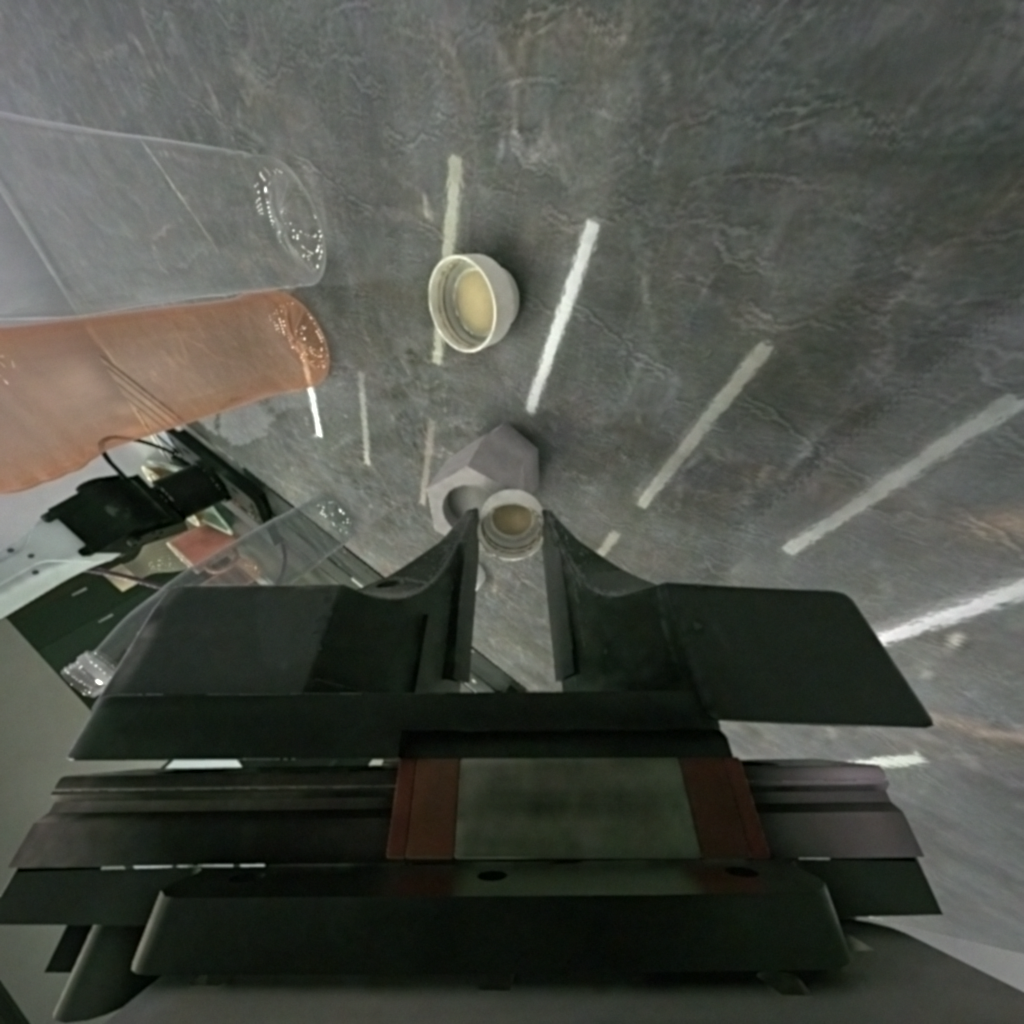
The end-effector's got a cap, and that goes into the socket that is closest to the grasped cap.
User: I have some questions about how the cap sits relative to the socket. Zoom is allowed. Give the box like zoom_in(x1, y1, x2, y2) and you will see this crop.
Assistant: zoom_in(400, 390, 640, 630)
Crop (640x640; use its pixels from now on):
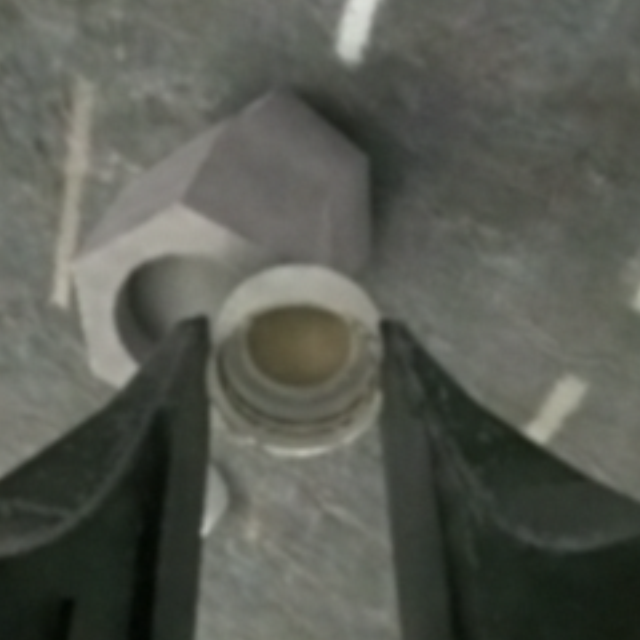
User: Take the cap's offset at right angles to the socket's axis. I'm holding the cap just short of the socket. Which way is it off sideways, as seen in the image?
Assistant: Right.
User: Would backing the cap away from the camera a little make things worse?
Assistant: No
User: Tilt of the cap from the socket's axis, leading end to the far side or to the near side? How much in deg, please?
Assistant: 6 deg to the far side
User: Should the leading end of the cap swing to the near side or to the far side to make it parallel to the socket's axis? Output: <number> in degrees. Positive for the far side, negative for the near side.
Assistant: -6
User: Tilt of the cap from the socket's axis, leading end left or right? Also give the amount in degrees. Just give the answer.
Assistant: 5 deg left
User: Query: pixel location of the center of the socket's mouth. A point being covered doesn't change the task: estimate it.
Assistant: (194, 326)
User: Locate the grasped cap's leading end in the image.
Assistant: (299, 338)
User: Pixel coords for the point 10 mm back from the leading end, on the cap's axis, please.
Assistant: (298, 367)
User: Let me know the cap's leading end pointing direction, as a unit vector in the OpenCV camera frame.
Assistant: [0.01, -0.48, 0.88]
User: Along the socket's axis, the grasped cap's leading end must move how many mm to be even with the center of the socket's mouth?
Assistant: 3.4 mm
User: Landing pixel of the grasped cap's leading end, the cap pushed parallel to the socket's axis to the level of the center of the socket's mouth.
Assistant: (301, 327)
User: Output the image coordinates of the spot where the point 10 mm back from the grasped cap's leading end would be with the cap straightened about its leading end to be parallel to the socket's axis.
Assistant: (291, 371)
